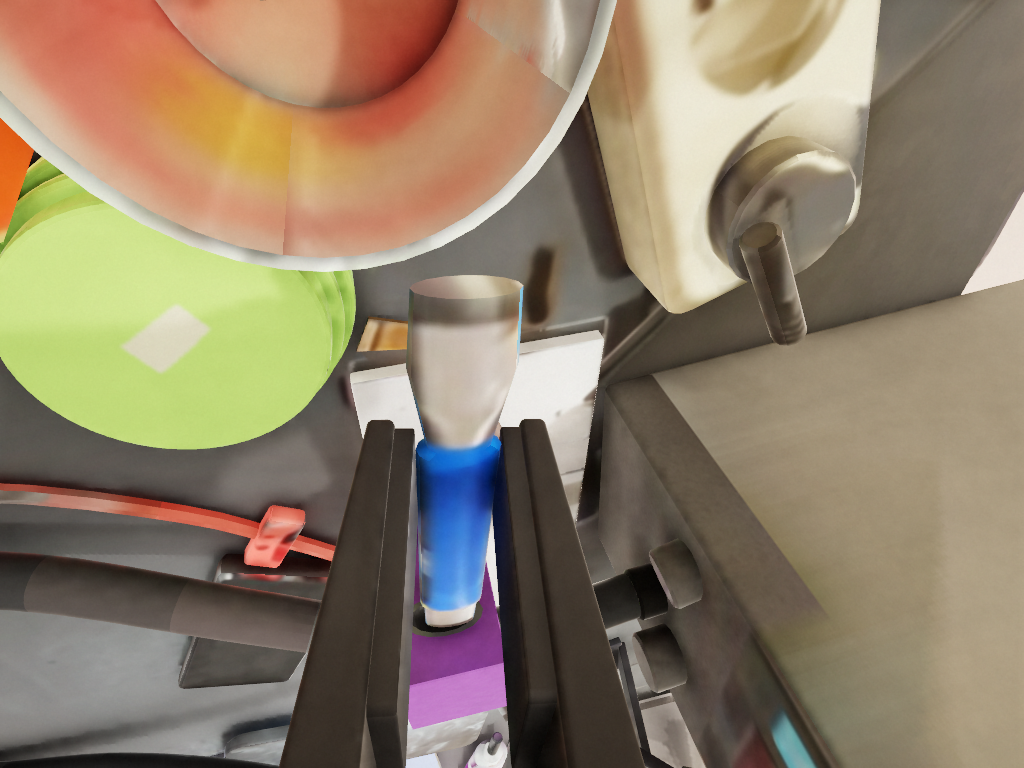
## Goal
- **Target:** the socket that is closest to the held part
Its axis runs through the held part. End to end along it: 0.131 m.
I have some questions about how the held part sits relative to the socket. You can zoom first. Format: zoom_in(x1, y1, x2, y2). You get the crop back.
zoom_in(330, 450, 550, 670)
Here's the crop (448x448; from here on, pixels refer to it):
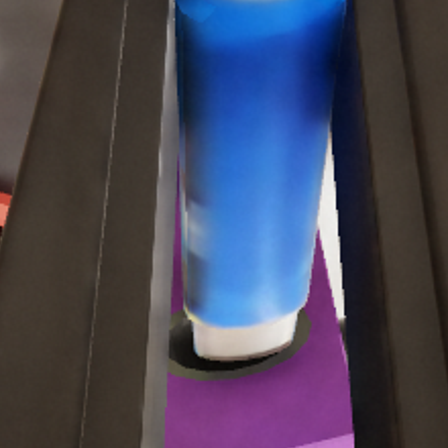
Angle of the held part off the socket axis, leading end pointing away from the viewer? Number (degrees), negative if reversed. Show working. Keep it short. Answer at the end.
If it were straight, the held part would be seen about 27° from end-on
It's seen about 14° from end-on
Its tail end leans 27 - 14 = 13° toward the viewer, so its leading end points away from the viewer
So: 13
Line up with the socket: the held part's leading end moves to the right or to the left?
left
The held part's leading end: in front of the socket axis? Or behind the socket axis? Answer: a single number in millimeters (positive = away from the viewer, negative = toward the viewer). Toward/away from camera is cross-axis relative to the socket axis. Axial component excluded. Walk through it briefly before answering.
Leading end at (244, 344), socket at (230, 335)
Gap along the axis ≈ 2.3 mm
Pushed straight in, it lands at (245, 352)
Its miss has a component of 20.4 px toward the viewer
Scale that way ≈ 6.55 px/mm
Offset = 20.4 / 6.55 = 3.1 mm
So: -3.1
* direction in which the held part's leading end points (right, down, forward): [-0.10, 0.60, 0.79]
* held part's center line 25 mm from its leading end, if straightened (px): (223, 251)
